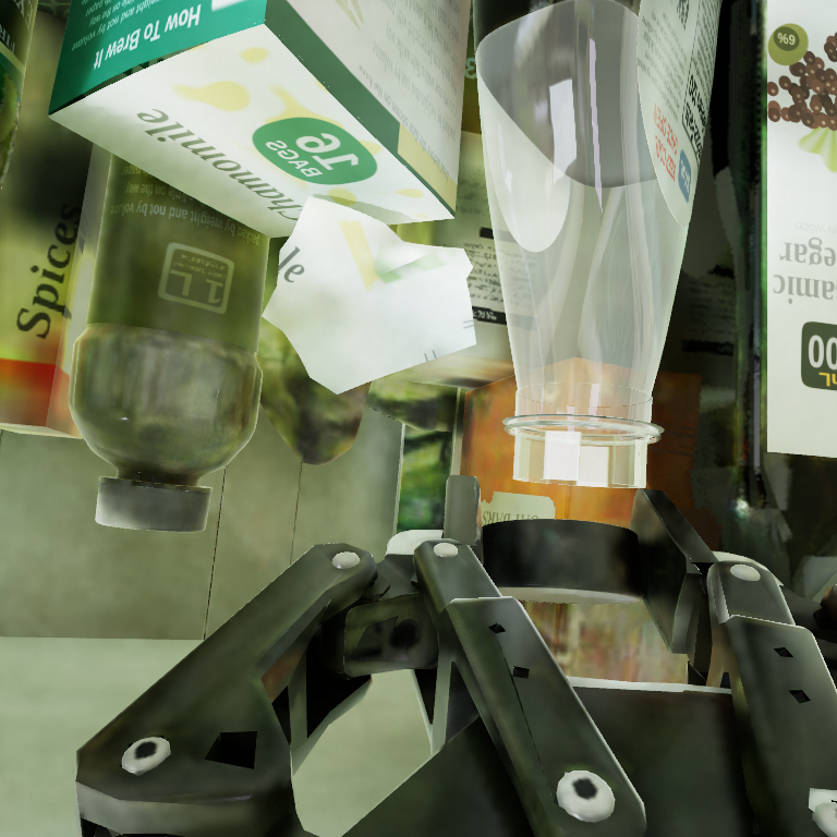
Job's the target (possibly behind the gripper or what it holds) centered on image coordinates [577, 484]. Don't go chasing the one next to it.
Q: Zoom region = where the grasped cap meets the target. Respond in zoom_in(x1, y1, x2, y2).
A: zoom_in(400, 360, 730, 690)
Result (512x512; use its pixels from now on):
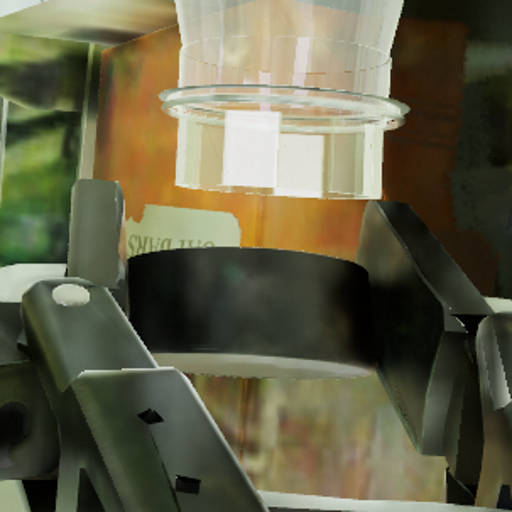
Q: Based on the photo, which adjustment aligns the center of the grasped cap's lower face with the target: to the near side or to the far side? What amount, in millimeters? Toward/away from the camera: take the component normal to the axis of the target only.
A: Unclear from this view: probably between 4 mm to the near side and 21 mm to the far side. A closer look or another angle would help.
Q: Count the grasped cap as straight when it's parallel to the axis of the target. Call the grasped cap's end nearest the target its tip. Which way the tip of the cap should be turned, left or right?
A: It should be turned to the right.
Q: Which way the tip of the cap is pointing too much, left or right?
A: It points too much to the left.
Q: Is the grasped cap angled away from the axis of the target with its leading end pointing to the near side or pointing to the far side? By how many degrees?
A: far side, 11°
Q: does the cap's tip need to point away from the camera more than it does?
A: no
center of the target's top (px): (275, 193)
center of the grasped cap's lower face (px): (241, 268)
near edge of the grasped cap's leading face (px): (238, 245)
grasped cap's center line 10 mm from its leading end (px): (242, 333)
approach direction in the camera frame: [0.09, -0.99, 0.13]
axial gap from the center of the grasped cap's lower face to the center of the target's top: 13 mm
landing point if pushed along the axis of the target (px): (246, 188)
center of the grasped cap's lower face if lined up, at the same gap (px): (270, 269)
